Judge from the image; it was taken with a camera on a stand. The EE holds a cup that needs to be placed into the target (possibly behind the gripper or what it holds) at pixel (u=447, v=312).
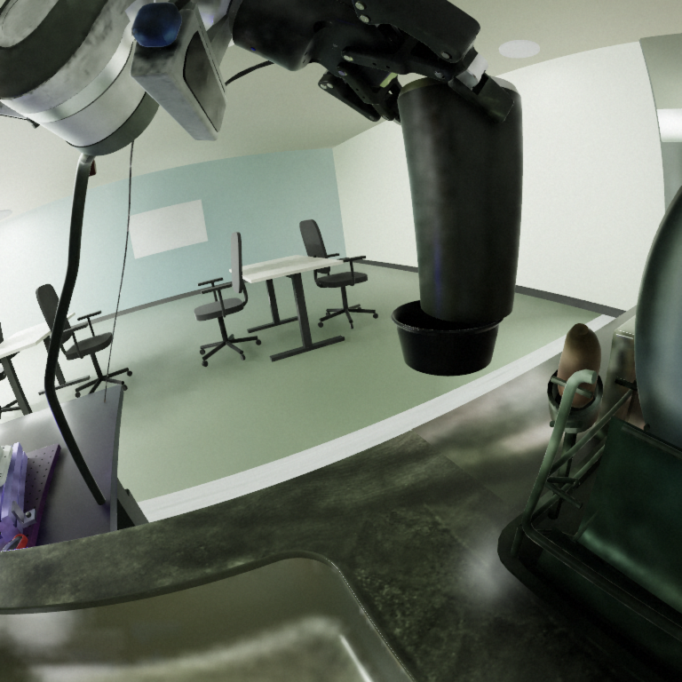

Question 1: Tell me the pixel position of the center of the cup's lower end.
[466, 305]

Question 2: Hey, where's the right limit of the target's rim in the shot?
[501, 311]

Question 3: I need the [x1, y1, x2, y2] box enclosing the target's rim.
[394, 298, 501, 330]

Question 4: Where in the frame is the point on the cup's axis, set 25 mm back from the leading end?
[467, 273]

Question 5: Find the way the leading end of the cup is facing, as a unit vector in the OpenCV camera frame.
[0.11, 0.91, 0.41]

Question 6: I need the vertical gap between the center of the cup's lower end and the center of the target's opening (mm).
3

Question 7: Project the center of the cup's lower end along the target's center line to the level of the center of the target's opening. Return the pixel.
[466, 309]

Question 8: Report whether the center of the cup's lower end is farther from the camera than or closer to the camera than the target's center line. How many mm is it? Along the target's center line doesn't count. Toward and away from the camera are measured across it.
Unclear from this view: somewhere between 1 mm closer and 10 mm farther. I'd look again from closer, or from another side.

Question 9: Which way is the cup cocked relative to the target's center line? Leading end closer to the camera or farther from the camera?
Farther

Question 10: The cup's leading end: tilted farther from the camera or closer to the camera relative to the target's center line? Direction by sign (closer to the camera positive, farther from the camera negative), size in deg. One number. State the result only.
-3

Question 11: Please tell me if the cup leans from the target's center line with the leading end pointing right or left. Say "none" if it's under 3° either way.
none

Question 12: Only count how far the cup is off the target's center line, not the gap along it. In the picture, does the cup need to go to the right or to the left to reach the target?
It needs to go to the left.

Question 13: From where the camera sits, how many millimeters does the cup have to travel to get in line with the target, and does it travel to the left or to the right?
15 mm, to the left

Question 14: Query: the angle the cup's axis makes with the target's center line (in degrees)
4
